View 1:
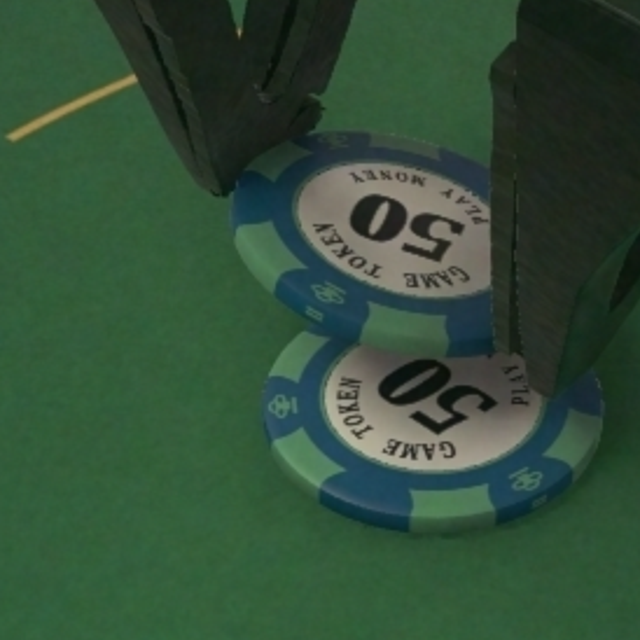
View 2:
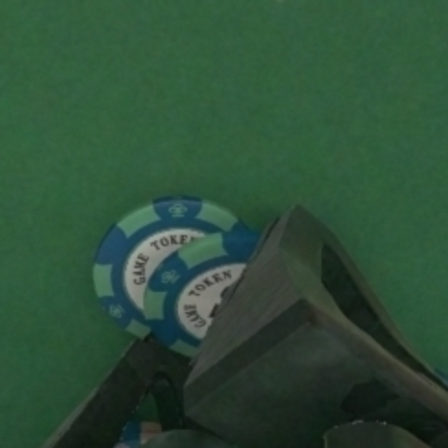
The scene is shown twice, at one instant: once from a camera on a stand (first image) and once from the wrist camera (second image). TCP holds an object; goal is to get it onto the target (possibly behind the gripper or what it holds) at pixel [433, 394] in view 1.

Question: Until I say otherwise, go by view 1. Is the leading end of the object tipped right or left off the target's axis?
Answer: left
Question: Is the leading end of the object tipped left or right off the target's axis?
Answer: left
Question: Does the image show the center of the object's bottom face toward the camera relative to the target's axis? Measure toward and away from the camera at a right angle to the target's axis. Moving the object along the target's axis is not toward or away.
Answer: no
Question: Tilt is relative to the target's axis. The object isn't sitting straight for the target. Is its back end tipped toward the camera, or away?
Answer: Away
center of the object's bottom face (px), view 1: [399, 249]
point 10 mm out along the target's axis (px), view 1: [433, 328]
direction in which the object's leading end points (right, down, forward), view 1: [-0.27, 0.74, 0.62]
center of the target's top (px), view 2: [179, 277]
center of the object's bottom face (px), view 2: [233, 294]
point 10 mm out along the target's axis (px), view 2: [182, 300]
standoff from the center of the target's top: 13 mm
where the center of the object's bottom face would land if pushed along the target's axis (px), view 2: [227, 265]
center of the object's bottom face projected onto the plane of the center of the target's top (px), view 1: [400, 333]
